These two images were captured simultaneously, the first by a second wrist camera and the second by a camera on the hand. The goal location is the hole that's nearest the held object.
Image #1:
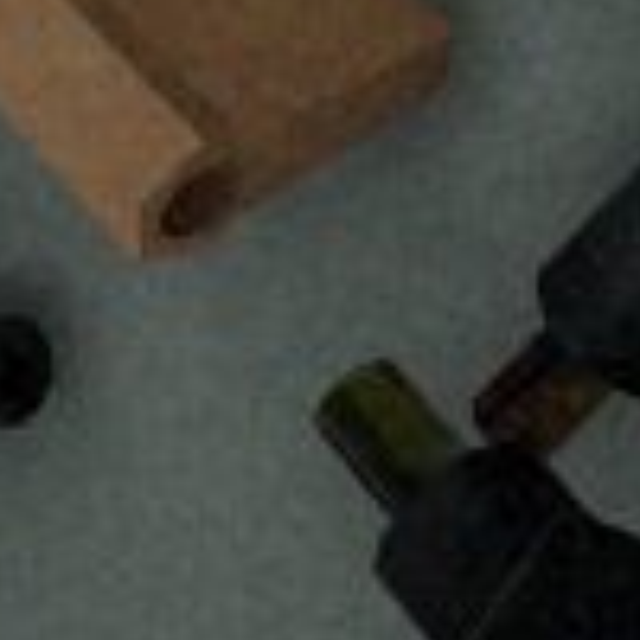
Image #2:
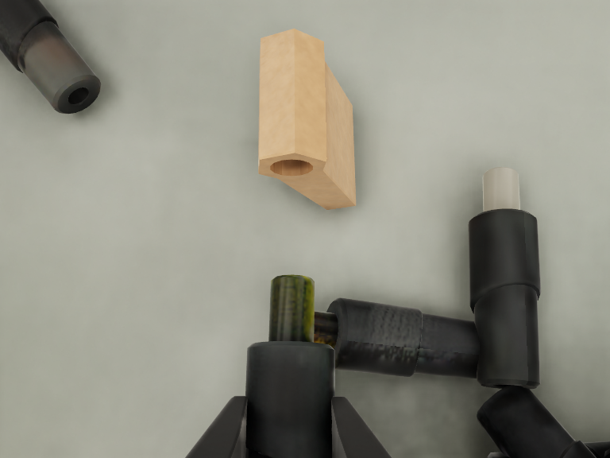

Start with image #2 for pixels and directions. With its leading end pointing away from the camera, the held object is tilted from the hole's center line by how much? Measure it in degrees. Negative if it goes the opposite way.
+2

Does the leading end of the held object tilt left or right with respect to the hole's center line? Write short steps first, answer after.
Leading end at (292, 279)
30 mm back along its center line: (289, 429)
If it were straight, that would be at (293, 429)
The difference has a component of 4.1 px left
At about 5.1 px/mm, that's 4.1 / 5.1 = 0.8 mm
Its back end leans asin(0.8 / 30) = 2° that way, so its leading end points right
Answer: Right
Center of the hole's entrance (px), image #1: (201, 200)
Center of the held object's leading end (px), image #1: (351, 392)
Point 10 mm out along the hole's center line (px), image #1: (264, 267)
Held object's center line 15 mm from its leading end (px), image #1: (454, 513)
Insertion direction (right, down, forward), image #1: [-0.65, -0.64, 0.41]
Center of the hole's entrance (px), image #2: (291, 168)
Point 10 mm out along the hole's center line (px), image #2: (291, 209)
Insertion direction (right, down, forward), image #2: [-0.01, -0.96, 0.28]
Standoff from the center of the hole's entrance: 26.5 mm
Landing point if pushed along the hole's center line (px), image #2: (292, 162)
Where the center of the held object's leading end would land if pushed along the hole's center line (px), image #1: (178, 204)
